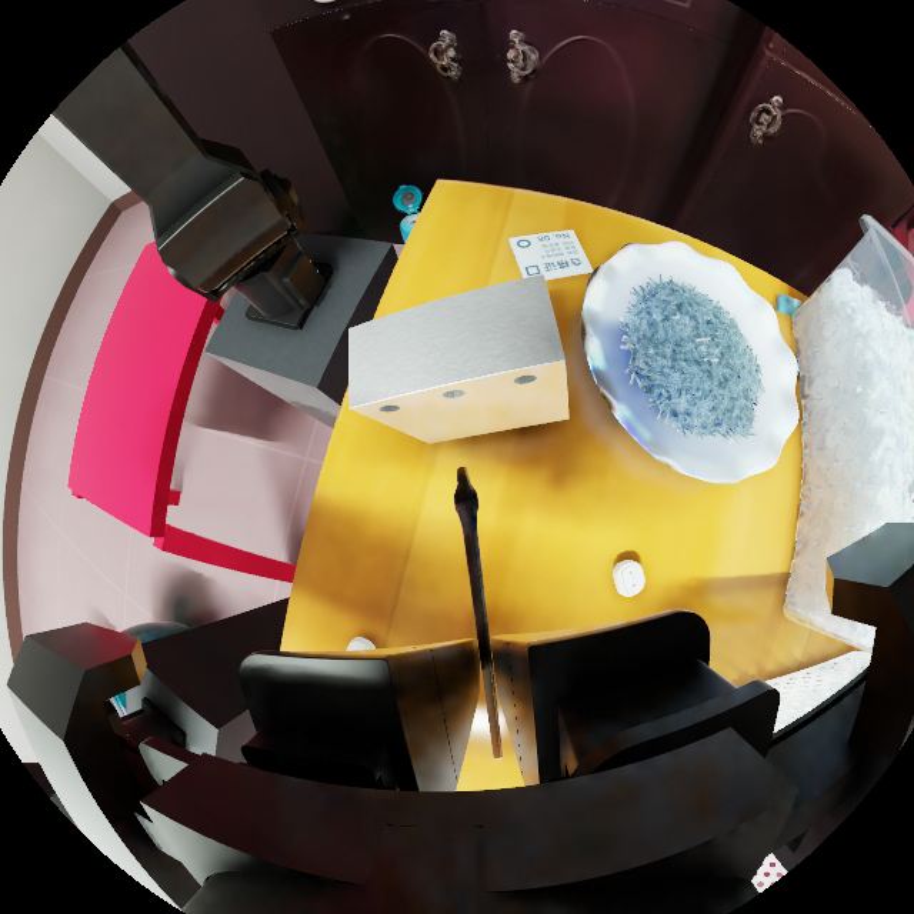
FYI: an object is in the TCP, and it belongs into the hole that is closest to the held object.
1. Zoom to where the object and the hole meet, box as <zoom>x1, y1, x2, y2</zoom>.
<zoom>370, 380, 570, 580</zoom>
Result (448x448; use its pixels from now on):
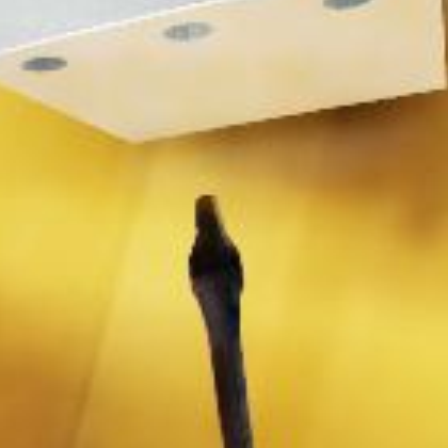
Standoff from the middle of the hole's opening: 31.4 mm
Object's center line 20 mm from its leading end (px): (220, 309)
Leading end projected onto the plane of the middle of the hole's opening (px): (186, 28)
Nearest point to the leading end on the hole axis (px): (207, 201)

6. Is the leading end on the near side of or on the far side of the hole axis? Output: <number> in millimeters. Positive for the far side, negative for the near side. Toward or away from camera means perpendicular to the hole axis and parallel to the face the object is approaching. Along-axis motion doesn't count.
-2.1
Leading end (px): (206, 199)
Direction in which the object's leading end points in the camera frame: [-0.11, -0.88, 0.47]
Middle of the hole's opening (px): (188, 31)

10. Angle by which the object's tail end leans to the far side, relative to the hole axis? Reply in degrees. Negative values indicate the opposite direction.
-18

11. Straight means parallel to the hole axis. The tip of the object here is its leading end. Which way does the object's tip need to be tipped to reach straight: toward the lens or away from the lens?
Toward the lens, by 18°.
